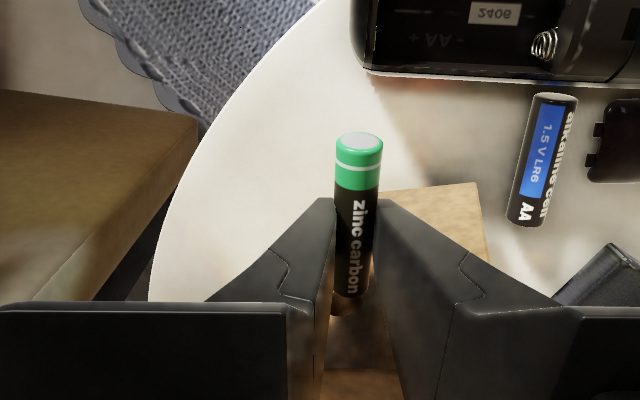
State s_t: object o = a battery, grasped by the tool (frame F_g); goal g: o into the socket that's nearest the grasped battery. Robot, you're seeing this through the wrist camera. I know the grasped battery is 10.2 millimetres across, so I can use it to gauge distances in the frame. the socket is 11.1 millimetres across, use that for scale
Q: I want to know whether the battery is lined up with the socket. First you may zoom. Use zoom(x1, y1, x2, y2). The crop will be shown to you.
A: zoom(250, 160, 420, 330)
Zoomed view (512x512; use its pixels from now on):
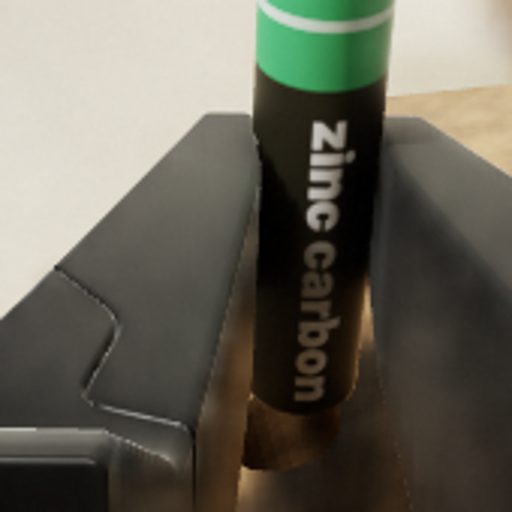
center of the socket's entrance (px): (280, 427)
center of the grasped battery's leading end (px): (298, 386)
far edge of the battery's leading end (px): (289, 347)
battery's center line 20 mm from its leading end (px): (311, 209)
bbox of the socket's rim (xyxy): [221, 387, 341, 471]
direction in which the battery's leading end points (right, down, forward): [-0.02, 0.83, 0.55]
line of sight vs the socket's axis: 51°
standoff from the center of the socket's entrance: 3.0 mm
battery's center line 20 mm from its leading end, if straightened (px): (250, 199)
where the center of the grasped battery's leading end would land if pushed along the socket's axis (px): (304, 412)
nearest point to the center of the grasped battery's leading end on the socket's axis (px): (273, 401)
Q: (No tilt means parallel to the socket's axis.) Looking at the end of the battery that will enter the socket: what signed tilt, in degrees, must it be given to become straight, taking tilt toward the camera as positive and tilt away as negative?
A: 9°
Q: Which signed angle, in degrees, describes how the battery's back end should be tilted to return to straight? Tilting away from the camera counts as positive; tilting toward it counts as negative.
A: +9°
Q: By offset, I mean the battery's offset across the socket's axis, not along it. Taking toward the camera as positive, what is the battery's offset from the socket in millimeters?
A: -1.3 mm
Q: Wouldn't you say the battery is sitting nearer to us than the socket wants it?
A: No
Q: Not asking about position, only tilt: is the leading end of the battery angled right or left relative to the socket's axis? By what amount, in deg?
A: 13° left
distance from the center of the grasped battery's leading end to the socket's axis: 2.8 mm
